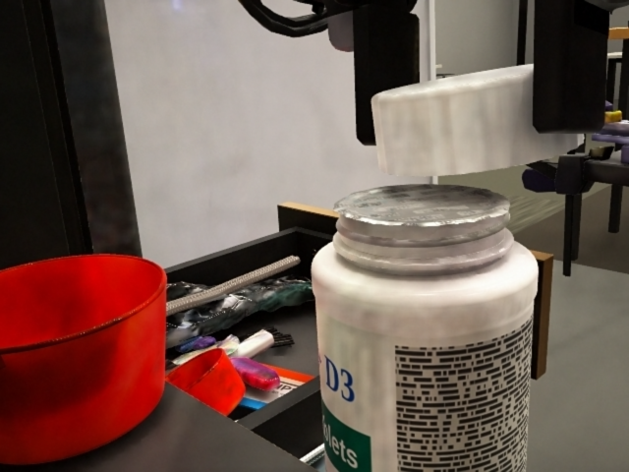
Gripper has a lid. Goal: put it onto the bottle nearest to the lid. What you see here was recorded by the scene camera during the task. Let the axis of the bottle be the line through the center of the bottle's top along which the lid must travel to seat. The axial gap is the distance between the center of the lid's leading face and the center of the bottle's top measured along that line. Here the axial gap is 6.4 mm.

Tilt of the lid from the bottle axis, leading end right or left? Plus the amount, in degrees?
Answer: Right, 7°
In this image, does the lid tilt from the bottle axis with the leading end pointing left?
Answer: No
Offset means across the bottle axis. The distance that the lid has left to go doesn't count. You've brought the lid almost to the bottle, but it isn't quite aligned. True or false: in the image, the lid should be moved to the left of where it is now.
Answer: True
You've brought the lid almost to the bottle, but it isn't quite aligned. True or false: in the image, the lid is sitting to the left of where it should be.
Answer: False
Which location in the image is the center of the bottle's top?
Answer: x=420, y=200
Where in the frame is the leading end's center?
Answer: x=477, y=153
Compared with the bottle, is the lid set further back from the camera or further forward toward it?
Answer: Further back
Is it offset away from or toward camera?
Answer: Away
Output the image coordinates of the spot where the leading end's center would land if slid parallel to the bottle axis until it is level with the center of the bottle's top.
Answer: x=477, y=177
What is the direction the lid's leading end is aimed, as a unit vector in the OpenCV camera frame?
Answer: [0.18, 0.95, 0.25]
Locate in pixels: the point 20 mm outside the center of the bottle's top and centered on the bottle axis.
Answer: x=419, y=113
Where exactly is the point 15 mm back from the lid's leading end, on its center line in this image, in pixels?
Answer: x=470, y=95
